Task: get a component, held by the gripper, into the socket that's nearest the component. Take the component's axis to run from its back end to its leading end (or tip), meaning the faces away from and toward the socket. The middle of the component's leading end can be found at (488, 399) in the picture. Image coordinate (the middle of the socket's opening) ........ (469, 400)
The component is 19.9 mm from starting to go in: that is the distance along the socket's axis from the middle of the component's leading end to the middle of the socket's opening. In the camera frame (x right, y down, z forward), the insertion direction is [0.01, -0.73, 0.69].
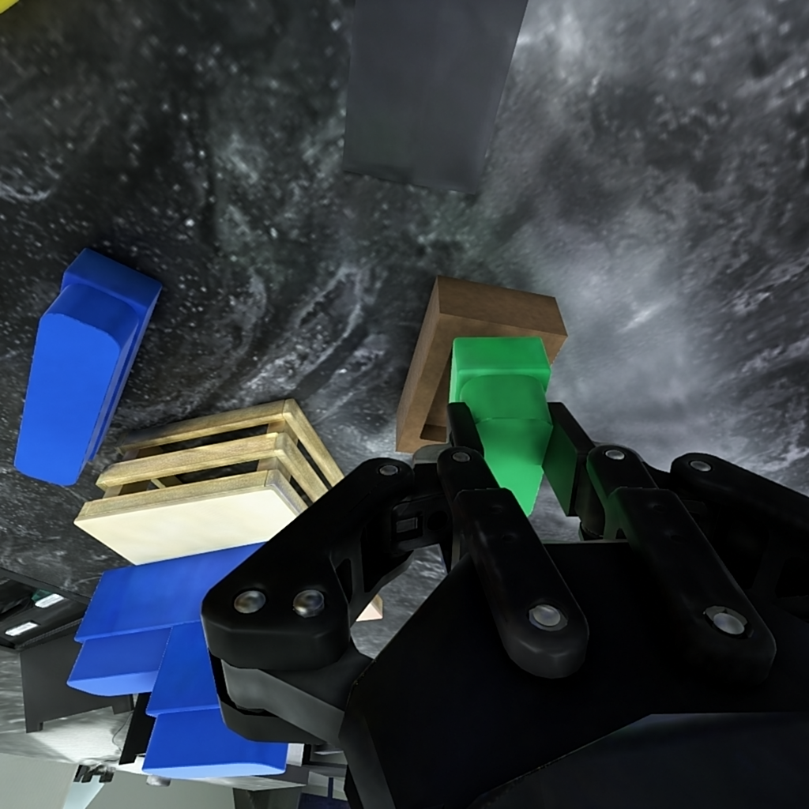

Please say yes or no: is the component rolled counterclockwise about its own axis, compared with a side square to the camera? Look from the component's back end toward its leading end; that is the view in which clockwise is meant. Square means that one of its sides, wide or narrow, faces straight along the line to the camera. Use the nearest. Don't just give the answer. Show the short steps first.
Across its leading end, its midline runs from (449, 400) to (527, 399)
Square to the camera, that would run from (449, 406) to (528, 393)
So it's rolled about 13° clockwise
=> No

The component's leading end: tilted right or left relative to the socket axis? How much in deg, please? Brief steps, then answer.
Leading end at (488, 399)
30 mm back along its center line: (498, 458)
If it were straight, that would be at (497, 459)
The difference has a component of 1.2 px right
At about 2.82 px/mm, that's 1.2 / 2.82 = 0.4 mm
Its back end leans asin(0.4 / 30) = 1° that way, so its leading end points left
=> Left, 1°

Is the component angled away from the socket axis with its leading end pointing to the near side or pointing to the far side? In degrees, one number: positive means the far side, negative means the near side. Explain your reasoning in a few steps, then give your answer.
If it were straight, the component would be seen about 47° from end-on
It's seen about 45° from end-on
Its back end leans 47 - 45 = 2° to the near side, so its leading end points to the far side
=> +2

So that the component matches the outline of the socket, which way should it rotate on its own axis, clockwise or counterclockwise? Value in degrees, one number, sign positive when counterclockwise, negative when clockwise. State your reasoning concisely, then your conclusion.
Across its leading end, its midline runs from (449, 400) to (527, 399)
Matched to the socket, that would run from (450, 394) to (525, 405)
So it's rolled about 13° counterclockwise
=> -13

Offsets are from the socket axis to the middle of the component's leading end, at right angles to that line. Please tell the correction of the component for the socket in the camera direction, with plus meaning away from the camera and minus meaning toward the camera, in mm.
+19.8 mm
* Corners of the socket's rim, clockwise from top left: (454, 341), (529, 354), (481, 447), (418, 438)
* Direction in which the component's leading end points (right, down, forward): [0.00, -0.71, 0.71]
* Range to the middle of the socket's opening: 23.3 cm
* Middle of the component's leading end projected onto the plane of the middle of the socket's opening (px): (483, 366)
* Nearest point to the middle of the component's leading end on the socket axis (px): (472, 433)
